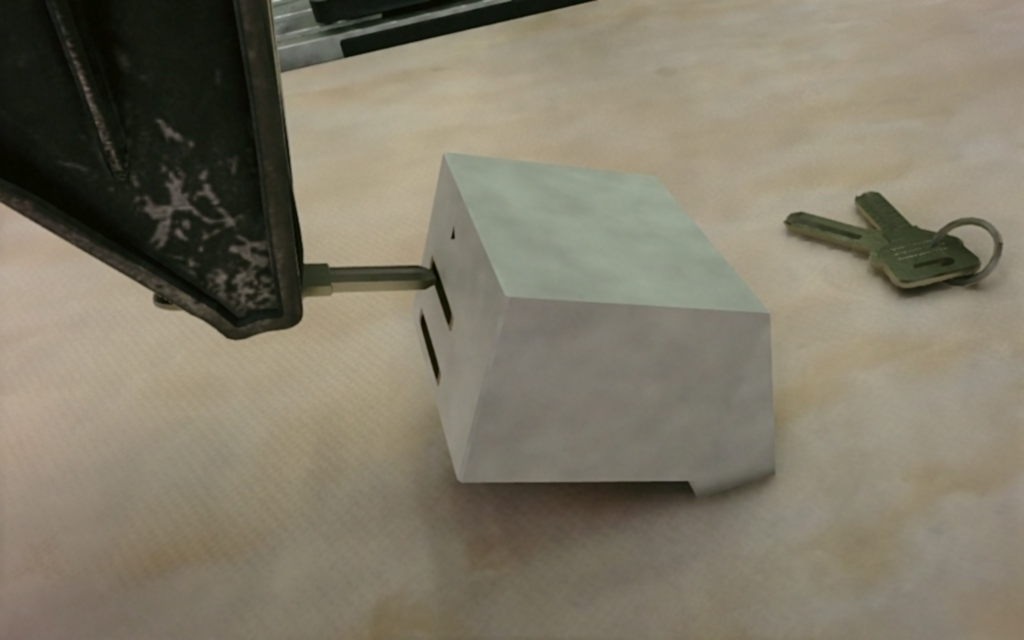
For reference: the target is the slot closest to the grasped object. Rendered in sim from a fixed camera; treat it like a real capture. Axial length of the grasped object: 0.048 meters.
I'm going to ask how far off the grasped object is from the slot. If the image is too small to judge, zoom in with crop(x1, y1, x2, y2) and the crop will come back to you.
crop(220, 160, 470, 410)
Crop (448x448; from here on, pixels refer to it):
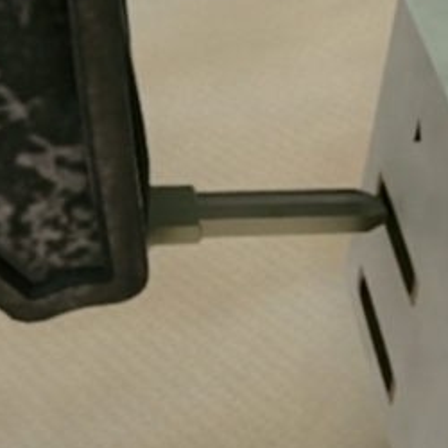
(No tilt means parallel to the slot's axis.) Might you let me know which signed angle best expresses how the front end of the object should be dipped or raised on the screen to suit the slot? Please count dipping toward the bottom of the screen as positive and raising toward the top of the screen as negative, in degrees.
+5.2°
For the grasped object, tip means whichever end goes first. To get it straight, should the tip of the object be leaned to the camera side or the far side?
Lean it 3.5° to the far side.
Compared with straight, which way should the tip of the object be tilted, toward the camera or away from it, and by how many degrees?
Away from the camera, 3.5°
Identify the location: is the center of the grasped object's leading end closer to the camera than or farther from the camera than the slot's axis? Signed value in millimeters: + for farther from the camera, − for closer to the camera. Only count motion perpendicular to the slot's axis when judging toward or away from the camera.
+1
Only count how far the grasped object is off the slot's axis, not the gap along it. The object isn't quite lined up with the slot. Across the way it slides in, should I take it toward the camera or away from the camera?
toward
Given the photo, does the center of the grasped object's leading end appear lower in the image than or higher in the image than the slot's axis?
higher
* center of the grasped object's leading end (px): [383, 209]
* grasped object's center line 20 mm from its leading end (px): [178, 214]
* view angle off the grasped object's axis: 79.7°
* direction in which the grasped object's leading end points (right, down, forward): [0.96, -0.04, 0.26]
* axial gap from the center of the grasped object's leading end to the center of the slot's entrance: 1 mm
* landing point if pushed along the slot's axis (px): [393, 209]
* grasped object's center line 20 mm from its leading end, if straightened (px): [179, 195]
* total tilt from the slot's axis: 6.3°
